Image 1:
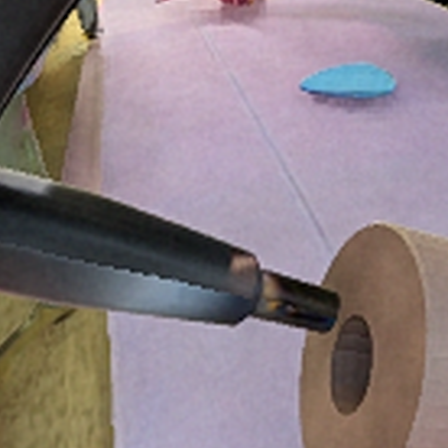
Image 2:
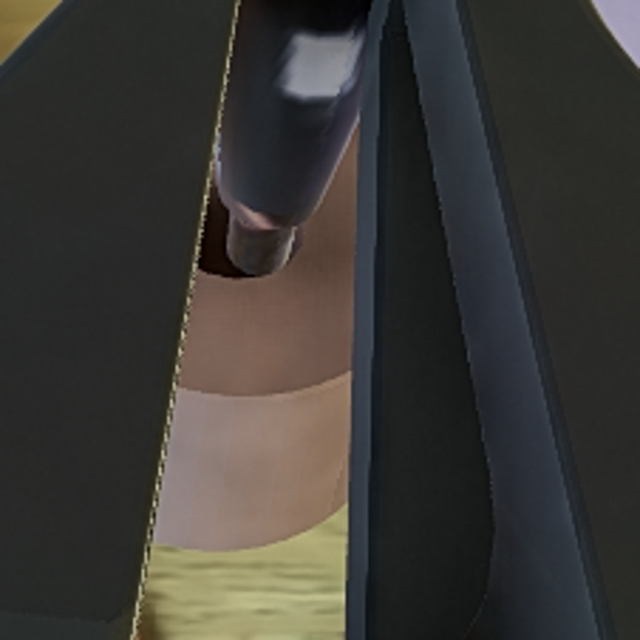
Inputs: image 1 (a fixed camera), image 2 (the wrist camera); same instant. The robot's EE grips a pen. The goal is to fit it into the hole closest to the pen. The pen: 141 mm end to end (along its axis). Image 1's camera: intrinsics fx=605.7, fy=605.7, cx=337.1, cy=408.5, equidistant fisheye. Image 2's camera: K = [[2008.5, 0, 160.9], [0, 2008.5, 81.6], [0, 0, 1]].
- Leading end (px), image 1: (328, 312)
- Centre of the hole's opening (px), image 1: (349, 365)
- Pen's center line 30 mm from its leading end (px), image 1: (84, 245)
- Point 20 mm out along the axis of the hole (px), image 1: (196, 346)
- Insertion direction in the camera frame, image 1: [0.91, 0.09, 0.40]
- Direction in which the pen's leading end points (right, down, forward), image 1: [0.85, 0.18, 0.49]
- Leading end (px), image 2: (258, 247)
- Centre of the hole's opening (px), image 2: (233, 220)
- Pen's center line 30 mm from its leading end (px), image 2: (292, 70)
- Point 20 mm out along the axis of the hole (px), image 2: (253, 82)
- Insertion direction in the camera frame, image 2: [-0.06, 0.63, 0.77]
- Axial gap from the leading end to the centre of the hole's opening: 4.9 mm
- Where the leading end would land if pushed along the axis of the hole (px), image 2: (253, 279)
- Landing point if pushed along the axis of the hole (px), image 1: (365, 318)
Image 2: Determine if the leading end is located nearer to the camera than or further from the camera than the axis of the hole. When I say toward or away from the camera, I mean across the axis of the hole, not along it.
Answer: Nearer
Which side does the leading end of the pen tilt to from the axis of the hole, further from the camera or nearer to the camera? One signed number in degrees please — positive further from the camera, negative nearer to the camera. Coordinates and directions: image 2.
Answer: +8
